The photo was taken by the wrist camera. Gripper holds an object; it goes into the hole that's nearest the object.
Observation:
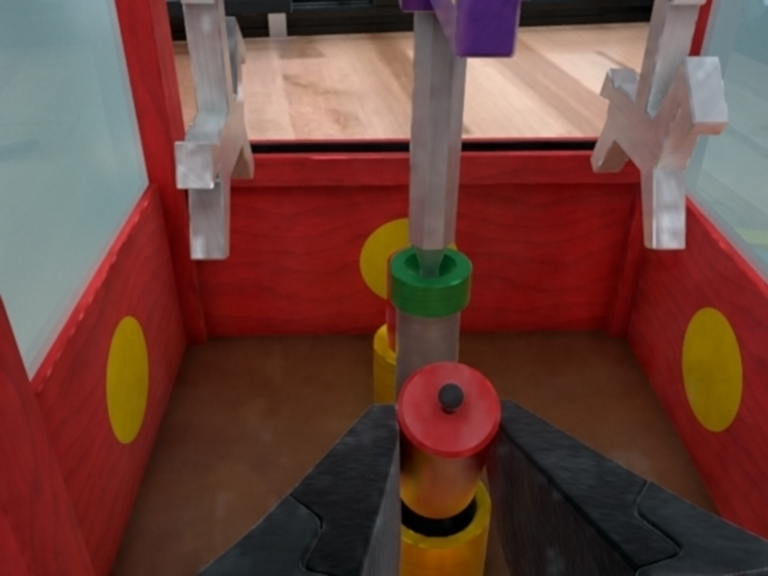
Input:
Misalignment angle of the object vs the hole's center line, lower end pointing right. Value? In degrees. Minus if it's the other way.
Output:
-2
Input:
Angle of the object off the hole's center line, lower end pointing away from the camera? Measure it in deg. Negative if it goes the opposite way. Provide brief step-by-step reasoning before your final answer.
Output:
If it were straight, the object would be seen about 43° from end-on
It's seen about 17° from end-on
Its upper end leans 43 - 17 = 26° towards the camera, so its lower end points away from the camera
Final answer: 26
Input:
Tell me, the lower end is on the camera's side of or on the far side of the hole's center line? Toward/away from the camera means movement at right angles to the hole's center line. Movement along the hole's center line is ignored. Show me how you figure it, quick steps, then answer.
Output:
Lower end at (436, 478), hole at (434, 500)
Gap along the axis ≈ 6.4 mm
Pushed straight in, it lands at (434, 503)
Its miss has a component of 2.7 px towards the camera
Scale that way ≈ 4.4 px/mm
Offset = 2.7 / 4.4 = 0.6 mm
Final answer: Camera's side
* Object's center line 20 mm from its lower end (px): (443, 437)
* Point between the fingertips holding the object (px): (439, 436)
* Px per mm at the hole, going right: 5.6
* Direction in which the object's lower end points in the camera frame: [0.01, 0.53, 0.85]
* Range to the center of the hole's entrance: 13.4 cm
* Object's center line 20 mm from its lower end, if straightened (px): (441, 389)
